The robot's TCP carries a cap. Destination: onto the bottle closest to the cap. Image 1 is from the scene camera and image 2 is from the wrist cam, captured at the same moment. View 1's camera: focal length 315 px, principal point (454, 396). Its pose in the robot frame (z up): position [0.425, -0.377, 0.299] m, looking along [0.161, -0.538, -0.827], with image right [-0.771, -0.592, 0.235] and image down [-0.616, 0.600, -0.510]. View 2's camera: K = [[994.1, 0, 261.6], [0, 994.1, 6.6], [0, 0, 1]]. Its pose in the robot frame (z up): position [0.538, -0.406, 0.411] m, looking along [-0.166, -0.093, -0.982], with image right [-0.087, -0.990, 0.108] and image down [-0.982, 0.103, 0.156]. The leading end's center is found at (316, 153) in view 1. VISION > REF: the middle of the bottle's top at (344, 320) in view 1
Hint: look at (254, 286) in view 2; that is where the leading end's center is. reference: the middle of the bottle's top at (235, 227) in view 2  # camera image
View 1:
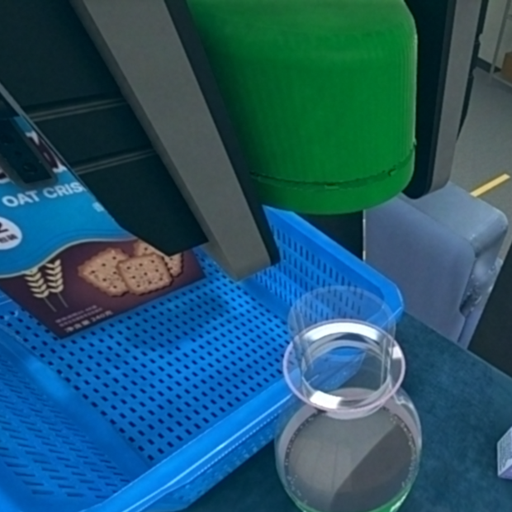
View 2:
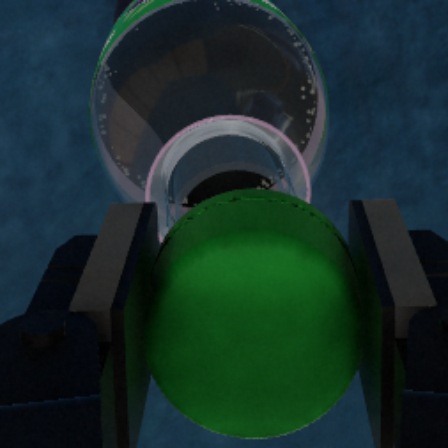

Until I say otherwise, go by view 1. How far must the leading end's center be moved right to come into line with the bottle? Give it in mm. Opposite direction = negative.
+2.2

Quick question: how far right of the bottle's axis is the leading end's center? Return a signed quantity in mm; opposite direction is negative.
-2.2

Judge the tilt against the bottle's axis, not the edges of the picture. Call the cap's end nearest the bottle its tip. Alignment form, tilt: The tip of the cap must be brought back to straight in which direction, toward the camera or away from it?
The tip must be brought back 3° toward the camera.

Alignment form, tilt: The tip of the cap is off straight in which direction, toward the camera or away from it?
The tip is off straight by 3° away from the camera.

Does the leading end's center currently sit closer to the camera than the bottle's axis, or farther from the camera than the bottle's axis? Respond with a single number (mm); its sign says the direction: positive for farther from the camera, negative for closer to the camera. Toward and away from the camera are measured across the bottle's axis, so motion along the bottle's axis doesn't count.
+3.4

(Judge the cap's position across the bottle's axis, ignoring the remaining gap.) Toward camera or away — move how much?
3.4 mm toward the camera.

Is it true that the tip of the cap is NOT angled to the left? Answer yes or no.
yes

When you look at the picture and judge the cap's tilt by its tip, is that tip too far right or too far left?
The tip is too far right.
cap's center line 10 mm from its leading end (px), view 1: (299, 66)
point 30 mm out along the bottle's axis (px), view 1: (334, 192)
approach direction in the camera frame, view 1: [-0.24, 0.51, 0.83]
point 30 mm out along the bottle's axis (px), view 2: (251, 300)
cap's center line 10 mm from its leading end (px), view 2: (253, 317)
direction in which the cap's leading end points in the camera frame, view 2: [-0.01, -0.16, 0.99]
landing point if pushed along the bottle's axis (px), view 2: (235, 206)
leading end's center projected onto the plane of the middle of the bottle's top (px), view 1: (333, 310)

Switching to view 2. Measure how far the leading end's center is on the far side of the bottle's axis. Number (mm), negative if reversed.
-4.0

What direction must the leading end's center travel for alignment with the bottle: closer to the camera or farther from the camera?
farther
